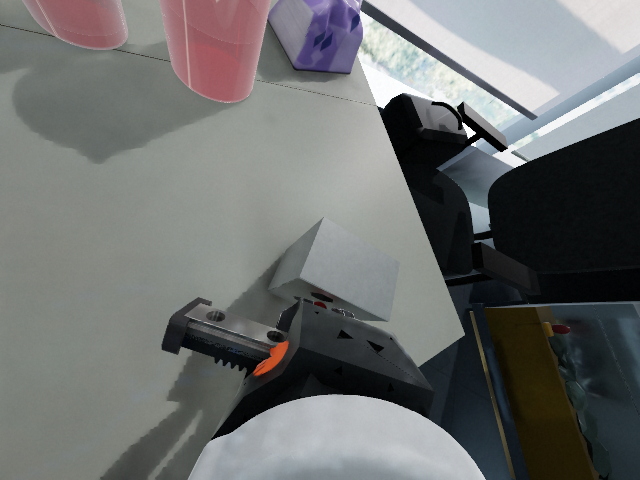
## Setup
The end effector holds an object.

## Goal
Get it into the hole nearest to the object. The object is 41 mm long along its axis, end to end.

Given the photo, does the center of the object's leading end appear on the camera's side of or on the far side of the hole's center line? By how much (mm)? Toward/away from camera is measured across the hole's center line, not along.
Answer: Unclear from this view: probably between 7.0 mm to the camera's side and 7.0 mm to the far side. A closer look or another angle would help.

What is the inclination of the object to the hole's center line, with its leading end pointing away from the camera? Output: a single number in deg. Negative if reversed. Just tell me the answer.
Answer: +4.7

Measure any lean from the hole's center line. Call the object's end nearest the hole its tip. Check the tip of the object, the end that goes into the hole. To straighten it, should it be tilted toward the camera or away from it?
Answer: Toward the camera

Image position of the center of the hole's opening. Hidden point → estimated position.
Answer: (321, 297)

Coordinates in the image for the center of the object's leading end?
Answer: (320, 302)

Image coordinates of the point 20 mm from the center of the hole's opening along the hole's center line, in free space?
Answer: (312, 325)

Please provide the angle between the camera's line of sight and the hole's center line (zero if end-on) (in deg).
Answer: 77.2°

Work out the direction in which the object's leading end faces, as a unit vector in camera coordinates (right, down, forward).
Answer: [0.27, -0.81, 0.53]

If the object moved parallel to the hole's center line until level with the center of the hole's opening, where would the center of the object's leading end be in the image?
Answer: (321, 298)
